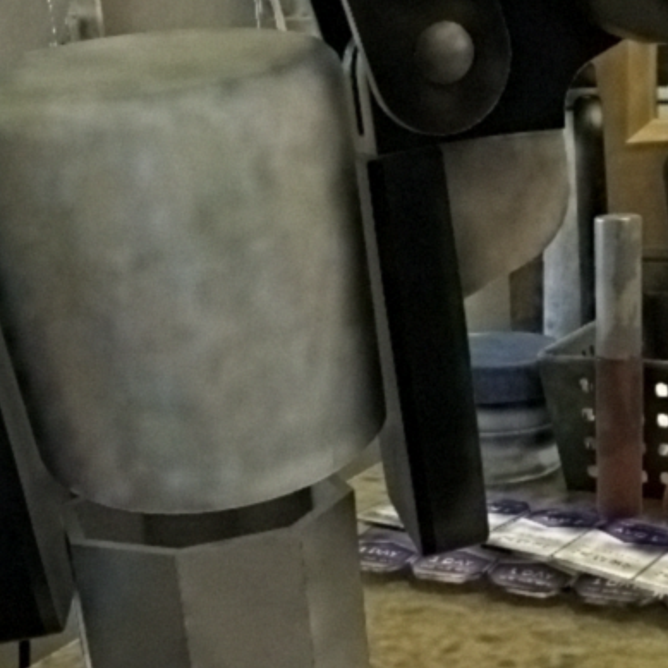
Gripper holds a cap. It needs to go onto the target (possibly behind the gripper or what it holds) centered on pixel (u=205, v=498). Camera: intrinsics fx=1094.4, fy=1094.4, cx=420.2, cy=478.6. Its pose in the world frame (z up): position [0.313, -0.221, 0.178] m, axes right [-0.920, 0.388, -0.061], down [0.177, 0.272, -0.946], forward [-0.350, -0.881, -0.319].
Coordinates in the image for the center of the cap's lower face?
[220, 430]
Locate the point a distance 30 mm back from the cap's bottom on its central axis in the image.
[162, 135]
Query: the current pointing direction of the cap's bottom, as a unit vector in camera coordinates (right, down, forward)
[0.08, 0.85, 0.52]
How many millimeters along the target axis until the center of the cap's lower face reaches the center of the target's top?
6 mm
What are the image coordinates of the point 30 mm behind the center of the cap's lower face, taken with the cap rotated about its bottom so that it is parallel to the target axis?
[182, 125]
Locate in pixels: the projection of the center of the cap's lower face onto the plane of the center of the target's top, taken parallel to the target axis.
[227, 485]
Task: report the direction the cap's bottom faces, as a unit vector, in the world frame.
[-0.10, -0.20, -0.97]
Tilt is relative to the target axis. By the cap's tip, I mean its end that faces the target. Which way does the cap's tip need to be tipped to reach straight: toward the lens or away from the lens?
Toward the lens, by 12°.
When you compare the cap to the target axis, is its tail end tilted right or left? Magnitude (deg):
Left, 4°
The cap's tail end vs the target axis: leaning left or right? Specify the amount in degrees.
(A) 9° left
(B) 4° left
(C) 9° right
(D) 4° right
B
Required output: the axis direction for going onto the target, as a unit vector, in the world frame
[0.00, 0.00, -1.00]
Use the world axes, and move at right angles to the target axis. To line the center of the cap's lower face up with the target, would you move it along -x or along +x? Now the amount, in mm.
+x, 3 mm
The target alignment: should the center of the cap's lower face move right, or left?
Left
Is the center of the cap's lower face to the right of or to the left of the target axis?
Right
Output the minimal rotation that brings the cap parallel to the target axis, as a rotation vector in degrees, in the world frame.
[11, -6, 0]
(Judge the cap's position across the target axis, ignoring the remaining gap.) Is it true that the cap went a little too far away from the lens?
Yes
